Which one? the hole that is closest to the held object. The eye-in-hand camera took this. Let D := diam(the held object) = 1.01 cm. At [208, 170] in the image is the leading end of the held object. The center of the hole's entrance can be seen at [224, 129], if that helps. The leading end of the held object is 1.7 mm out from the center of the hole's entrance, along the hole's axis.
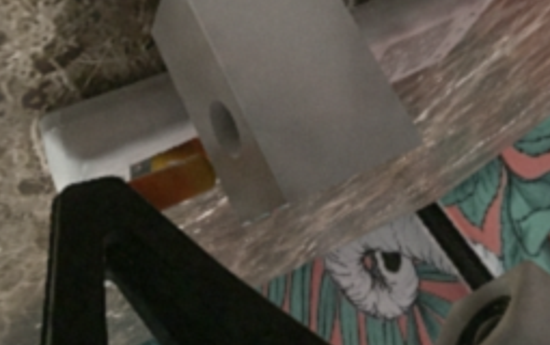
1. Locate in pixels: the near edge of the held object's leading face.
[218, 167]

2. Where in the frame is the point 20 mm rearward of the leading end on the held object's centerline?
[145, 196]

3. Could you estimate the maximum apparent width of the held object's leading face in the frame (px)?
37 px

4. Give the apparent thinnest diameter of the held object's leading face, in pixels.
20 px

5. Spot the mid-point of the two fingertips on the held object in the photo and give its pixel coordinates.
[87, 206]

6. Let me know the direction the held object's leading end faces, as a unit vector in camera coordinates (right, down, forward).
[0.81, -0.26, 0.52]

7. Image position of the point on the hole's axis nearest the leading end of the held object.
[218, 131]

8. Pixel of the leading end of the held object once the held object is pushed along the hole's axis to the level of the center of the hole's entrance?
[213, 168]

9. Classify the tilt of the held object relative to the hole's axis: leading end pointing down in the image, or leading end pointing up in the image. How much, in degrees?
0 degrees

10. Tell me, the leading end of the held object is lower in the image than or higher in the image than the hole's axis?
Lower

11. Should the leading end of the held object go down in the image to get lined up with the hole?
No

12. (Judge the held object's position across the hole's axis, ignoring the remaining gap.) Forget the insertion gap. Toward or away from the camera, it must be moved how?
Toward the camera

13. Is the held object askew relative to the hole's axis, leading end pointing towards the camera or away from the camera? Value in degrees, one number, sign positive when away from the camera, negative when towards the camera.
14

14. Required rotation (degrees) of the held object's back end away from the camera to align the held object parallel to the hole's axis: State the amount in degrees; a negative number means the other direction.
14
